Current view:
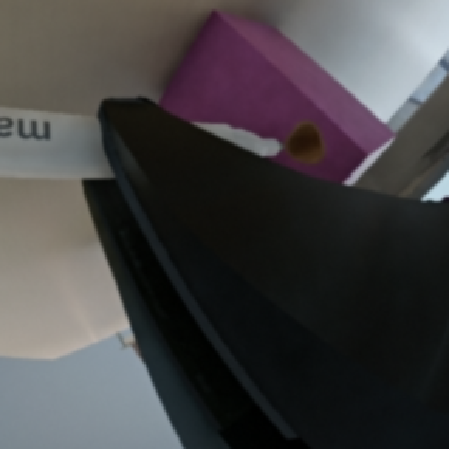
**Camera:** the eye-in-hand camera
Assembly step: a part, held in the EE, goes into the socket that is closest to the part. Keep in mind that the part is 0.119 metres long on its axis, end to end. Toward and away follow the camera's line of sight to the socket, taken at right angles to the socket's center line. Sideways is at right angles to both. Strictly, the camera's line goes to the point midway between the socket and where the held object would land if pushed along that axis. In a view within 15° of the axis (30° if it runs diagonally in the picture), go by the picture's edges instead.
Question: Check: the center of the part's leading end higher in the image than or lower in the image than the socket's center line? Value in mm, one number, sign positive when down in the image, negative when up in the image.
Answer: -1.3
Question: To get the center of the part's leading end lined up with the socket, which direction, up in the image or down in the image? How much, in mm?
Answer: 1.3 mm down
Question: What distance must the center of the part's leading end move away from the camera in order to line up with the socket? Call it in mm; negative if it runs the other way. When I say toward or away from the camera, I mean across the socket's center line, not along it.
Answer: -0.6
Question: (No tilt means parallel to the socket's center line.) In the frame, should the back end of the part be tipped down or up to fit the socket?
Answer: down
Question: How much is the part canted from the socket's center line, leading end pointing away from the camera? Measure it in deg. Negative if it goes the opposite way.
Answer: -6.8
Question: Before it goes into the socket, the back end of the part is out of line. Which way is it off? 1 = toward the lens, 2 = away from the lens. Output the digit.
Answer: 2
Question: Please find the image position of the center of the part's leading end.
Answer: (283, 146)
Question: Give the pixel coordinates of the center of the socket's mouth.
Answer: (305, 143)
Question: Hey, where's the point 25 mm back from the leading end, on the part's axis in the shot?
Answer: (224, 149)
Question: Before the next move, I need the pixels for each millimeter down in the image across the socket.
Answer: 2.9
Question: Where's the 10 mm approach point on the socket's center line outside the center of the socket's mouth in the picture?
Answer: (292, 148)
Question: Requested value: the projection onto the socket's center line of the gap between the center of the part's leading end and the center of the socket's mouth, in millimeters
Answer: 14.3
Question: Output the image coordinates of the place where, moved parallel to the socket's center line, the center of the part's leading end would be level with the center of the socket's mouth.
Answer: (302, 140)
